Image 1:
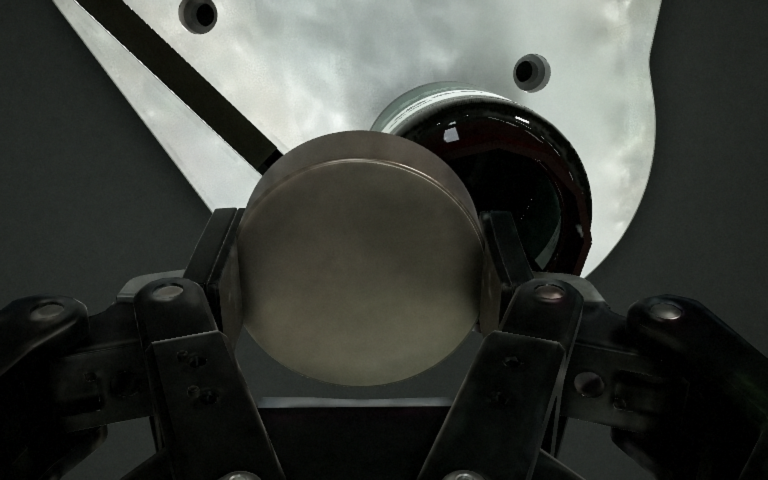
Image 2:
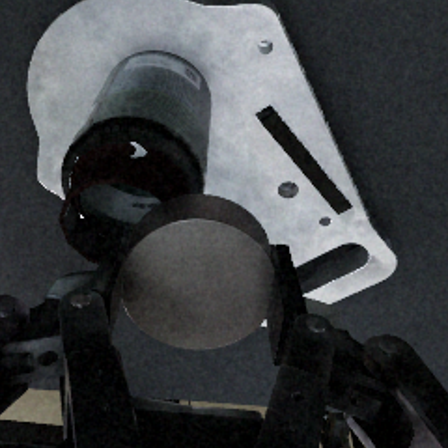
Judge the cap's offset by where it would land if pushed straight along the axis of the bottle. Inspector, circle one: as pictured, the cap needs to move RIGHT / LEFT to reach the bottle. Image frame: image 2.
Left

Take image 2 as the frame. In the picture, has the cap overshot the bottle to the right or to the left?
It has overshot to the right.

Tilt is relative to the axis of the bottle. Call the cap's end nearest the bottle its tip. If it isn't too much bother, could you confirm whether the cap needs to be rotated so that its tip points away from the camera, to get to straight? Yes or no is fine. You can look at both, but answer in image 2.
No

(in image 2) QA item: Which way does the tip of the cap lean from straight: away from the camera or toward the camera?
The tip leans 12° away from the camera.
